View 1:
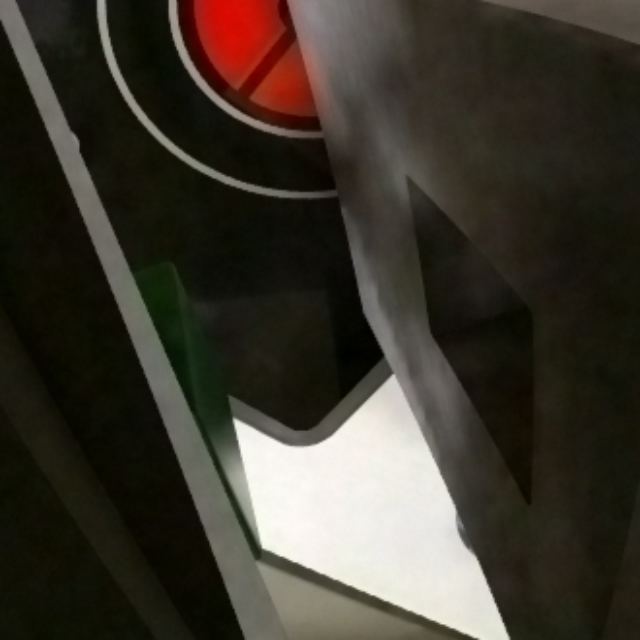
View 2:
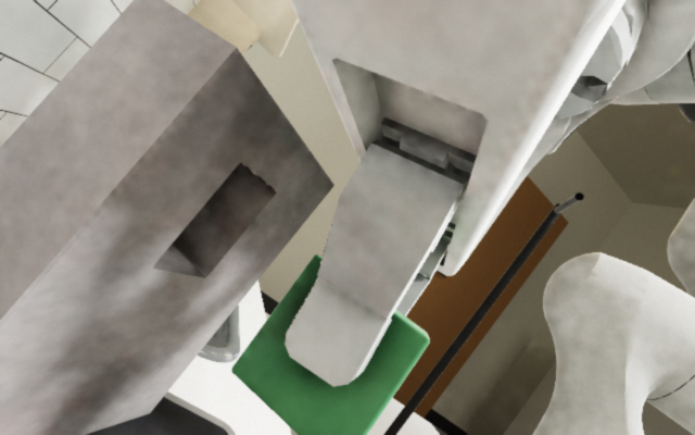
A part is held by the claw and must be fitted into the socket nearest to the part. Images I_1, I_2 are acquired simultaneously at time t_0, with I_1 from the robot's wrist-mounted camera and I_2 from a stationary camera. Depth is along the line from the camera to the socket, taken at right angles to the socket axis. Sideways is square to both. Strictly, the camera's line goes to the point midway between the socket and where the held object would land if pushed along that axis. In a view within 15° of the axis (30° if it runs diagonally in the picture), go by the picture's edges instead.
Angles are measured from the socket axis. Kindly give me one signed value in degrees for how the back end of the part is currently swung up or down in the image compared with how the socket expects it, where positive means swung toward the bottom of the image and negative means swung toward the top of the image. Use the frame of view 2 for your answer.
-3°

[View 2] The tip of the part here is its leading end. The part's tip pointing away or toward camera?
toward

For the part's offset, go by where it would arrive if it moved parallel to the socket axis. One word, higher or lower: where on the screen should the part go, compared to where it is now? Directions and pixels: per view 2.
higher

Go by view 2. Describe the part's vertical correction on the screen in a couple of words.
Move it up

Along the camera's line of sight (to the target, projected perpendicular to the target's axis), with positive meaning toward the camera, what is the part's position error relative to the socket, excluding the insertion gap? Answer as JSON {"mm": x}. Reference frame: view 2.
{"mm": -5.9}

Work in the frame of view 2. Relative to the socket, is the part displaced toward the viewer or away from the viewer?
Away from the viewer
